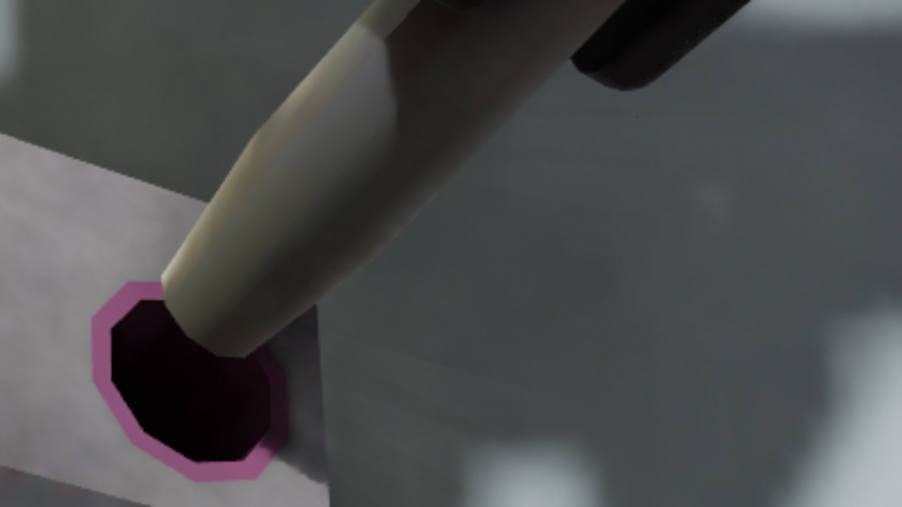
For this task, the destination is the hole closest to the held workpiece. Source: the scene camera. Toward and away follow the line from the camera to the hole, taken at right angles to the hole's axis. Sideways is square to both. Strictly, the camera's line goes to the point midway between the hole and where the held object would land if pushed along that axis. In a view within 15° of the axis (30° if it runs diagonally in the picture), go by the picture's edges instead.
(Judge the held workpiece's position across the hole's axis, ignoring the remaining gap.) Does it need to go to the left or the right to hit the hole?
right

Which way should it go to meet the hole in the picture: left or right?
Right

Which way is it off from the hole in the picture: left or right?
Left

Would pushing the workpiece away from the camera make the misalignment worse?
Yes

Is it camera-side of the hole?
No.

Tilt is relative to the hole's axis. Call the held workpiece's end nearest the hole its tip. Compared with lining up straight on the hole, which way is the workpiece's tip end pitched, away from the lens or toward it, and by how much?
Toward the lens, 9°
